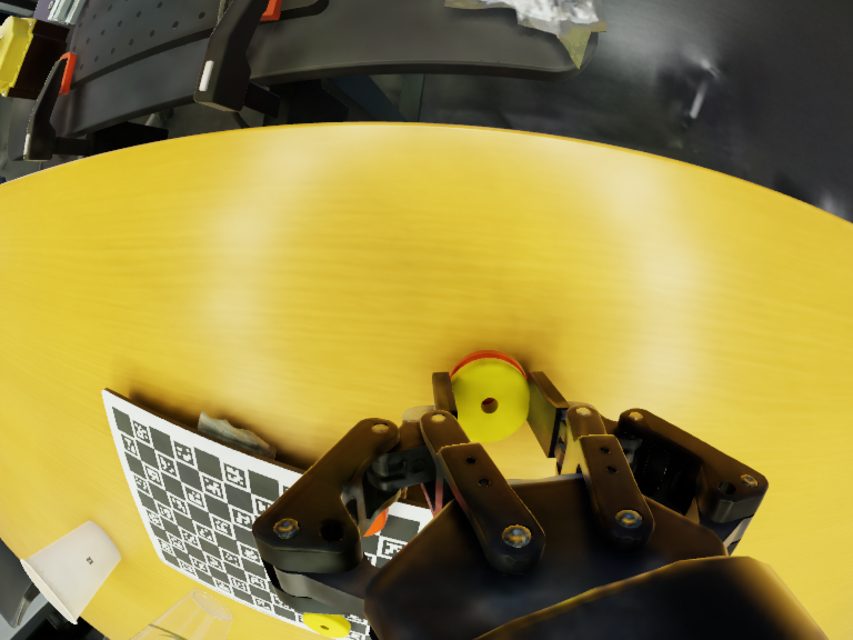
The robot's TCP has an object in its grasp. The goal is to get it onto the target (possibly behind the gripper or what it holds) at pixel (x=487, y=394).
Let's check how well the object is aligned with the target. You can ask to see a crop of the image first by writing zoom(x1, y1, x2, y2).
zoom(440, 300, 600, 460)
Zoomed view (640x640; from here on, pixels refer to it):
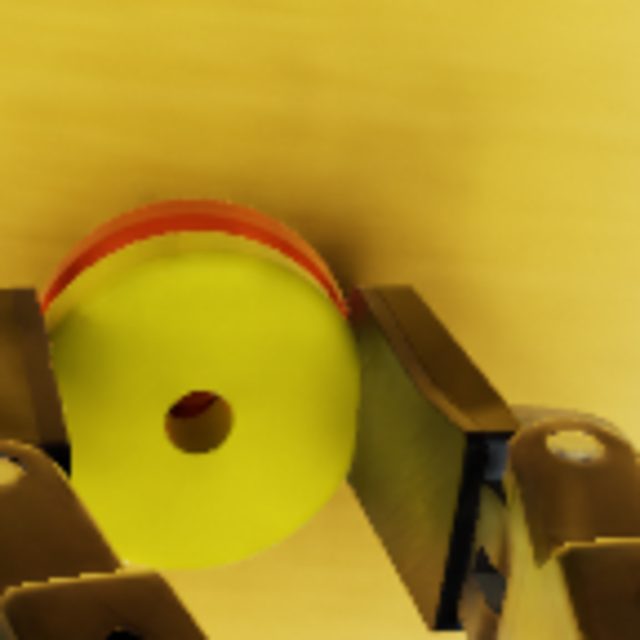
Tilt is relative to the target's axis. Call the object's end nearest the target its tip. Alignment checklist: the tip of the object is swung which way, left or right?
left
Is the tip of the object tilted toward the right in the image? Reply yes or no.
no
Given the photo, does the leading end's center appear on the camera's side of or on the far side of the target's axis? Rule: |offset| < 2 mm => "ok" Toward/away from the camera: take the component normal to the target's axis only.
ok
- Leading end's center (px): (185, 388)
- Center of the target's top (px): (190, 377)
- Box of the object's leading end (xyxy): [16, 228, 349, 535]
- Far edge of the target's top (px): (189, 521)
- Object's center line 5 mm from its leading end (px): (193, 407)
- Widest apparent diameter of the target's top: 328 px
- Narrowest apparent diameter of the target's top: 295 px
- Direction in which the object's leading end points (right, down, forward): [-0.02, -0.22, 0.98]
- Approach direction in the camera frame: [0.14, -0.23, 0.96]
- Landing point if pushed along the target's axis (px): (185, 376)
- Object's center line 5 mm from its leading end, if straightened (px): (185, 407)
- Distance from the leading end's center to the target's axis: 0.6 mm
